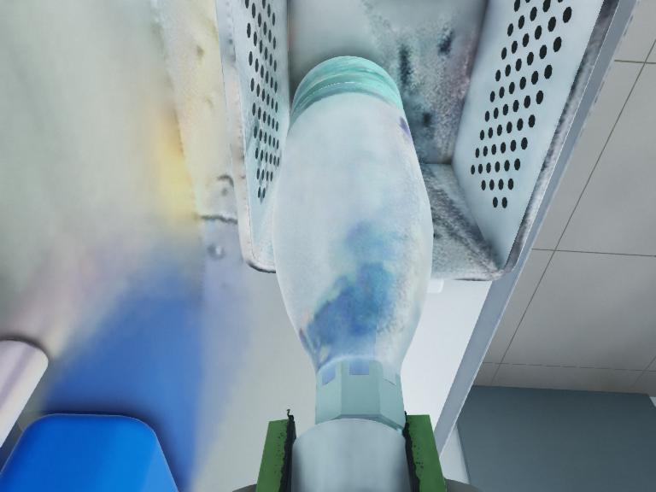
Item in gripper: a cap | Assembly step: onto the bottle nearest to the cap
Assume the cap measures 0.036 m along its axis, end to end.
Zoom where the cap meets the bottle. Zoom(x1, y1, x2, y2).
zoom(240, 282, 450, 492)
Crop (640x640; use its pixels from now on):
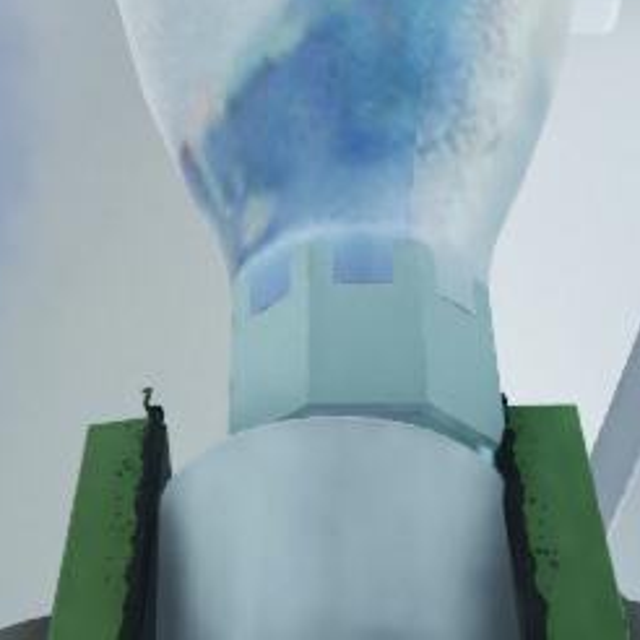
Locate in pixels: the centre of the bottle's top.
(365, 477)
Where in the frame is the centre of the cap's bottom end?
(334, 503)
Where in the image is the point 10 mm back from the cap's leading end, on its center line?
(338, 607)
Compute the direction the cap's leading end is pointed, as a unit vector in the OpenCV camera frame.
[0.01, -0.63, 0.77]
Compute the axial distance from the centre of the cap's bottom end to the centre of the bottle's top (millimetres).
2.7
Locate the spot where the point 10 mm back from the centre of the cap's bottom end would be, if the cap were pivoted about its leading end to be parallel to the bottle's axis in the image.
(337, 607)
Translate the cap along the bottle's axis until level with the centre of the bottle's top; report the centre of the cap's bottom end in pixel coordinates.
(334, 477)
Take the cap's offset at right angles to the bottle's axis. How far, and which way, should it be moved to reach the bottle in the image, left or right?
3.2 mm right
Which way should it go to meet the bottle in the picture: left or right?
Right
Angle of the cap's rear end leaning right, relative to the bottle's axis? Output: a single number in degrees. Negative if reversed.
0
